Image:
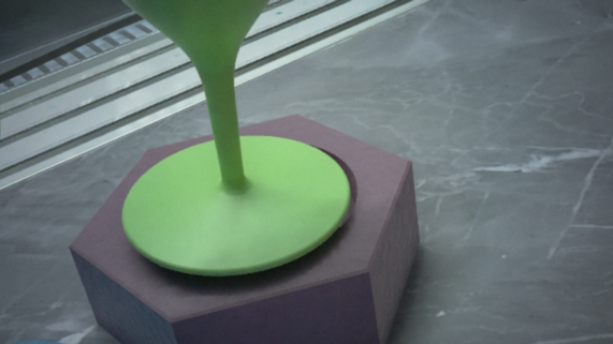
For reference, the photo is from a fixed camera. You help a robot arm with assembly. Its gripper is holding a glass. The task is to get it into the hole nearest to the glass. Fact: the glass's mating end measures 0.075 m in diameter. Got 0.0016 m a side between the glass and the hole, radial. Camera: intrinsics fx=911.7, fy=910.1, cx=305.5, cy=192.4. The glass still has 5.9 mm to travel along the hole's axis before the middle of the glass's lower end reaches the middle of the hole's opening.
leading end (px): (236, 201)
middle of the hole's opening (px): (243, 201)
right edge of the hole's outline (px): (354, 175)
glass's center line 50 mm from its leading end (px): (215, 66)
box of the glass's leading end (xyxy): [123, 140, 350, 276]
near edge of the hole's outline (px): (259, 270)
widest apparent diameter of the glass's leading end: 230 px
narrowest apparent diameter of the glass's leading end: 133 px
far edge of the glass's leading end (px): (223, 142)
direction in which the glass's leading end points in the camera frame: [0.08, 0.81, 0.58]
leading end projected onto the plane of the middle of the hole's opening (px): (240, 216)
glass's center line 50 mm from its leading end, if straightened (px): (205, 65)
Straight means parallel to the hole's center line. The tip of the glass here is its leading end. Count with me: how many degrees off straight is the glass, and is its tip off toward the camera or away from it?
2.2 degrees, away from the camera.
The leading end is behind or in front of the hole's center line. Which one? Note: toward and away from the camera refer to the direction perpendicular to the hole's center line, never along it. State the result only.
in front
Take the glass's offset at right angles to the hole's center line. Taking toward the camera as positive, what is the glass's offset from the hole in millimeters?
8 mm
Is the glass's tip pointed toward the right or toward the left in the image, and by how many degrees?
Toward the left, 3.4°
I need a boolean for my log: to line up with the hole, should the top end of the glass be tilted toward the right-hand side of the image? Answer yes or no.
no
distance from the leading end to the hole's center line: 8 mm
